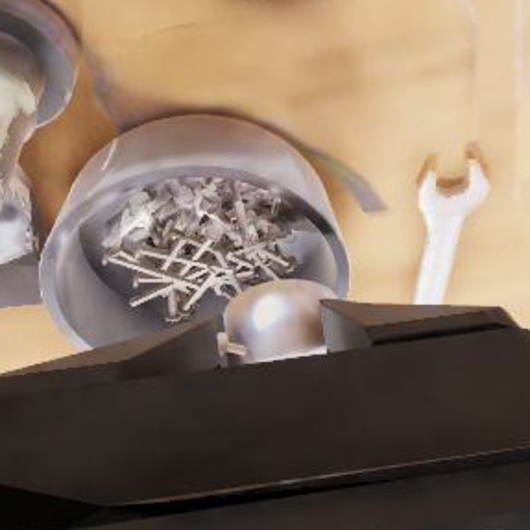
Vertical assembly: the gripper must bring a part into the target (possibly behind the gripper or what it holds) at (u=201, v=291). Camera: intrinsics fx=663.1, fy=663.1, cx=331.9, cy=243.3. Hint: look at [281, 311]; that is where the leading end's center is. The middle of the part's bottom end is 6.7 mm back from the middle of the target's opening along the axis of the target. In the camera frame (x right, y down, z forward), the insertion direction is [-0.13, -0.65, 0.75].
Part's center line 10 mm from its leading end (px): [285, 347]
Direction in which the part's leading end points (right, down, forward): [-0.13, -0.79, 0.59]
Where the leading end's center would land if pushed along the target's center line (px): [279, 292]
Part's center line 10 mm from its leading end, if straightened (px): [284, 342]
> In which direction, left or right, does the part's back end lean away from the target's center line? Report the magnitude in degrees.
1° right
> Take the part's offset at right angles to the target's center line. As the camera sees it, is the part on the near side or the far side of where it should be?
the far side
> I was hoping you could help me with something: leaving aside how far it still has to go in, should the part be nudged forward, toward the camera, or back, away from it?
forward
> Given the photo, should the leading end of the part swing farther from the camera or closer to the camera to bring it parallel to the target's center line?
Farther
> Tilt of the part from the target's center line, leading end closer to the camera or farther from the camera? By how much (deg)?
12° closer
